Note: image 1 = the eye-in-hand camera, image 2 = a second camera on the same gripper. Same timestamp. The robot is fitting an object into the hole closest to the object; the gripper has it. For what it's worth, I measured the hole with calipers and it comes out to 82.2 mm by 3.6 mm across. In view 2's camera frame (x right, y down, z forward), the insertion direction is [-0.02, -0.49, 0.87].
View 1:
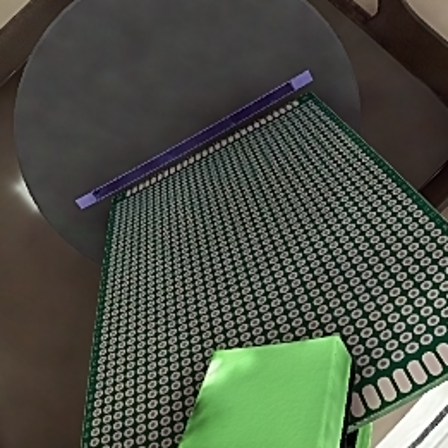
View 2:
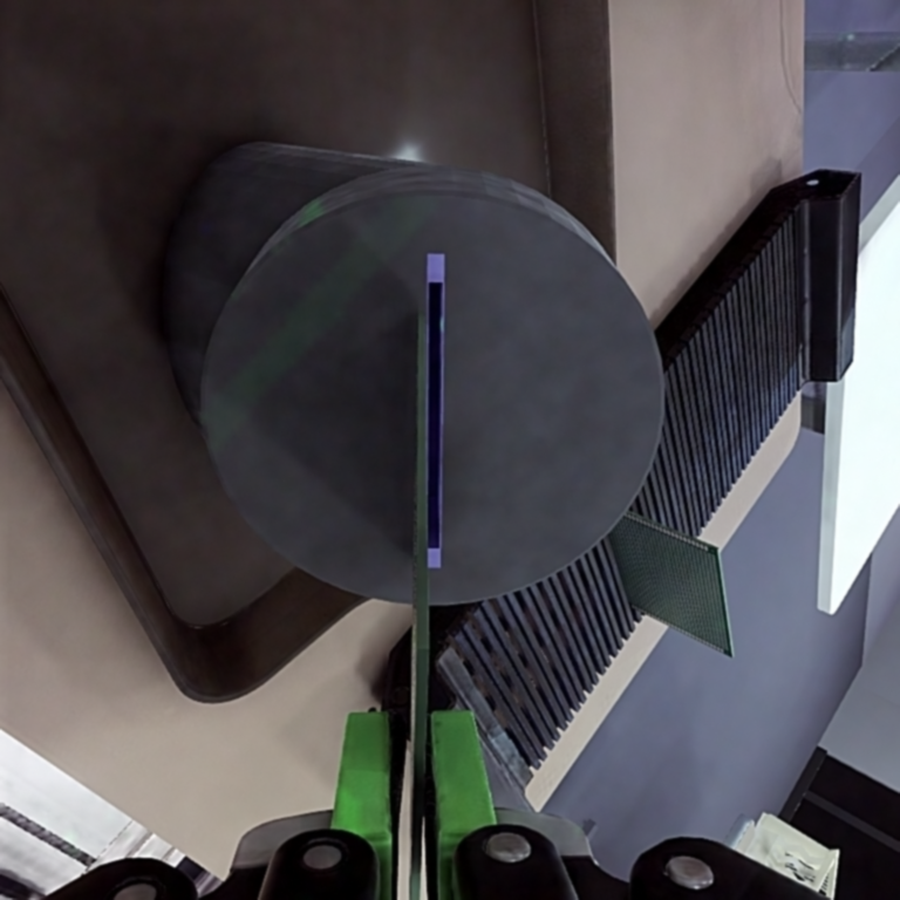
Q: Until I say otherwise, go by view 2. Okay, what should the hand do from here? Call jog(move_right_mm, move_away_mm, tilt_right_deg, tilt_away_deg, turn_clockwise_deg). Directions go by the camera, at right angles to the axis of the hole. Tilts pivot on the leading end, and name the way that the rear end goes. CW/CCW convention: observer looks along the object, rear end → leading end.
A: jog(4.5, -5.4, 0, -1, -1)

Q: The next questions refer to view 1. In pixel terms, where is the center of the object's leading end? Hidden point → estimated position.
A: [211, 148]

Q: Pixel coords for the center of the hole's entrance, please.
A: [191, 143]

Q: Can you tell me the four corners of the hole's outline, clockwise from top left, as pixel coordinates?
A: [91, 192], [290, 81], [295, 89], [97, 200]

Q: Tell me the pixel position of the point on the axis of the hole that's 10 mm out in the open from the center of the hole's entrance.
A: [193, 155]

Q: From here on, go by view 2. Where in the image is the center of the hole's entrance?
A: [434, 427]

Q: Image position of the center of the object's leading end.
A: [418, 447]

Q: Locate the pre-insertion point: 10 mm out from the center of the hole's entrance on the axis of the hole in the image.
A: [434, 444]

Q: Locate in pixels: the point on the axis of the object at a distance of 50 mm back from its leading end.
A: [417, 558]

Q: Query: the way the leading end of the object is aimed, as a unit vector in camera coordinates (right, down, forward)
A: [-0.03, -0.50, 0.87]

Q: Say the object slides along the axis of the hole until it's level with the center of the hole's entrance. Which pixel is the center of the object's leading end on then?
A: [418, 444]

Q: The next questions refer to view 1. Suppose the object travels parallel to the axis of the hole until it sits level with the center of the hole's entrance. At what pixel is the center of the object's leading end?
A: [210, 146]
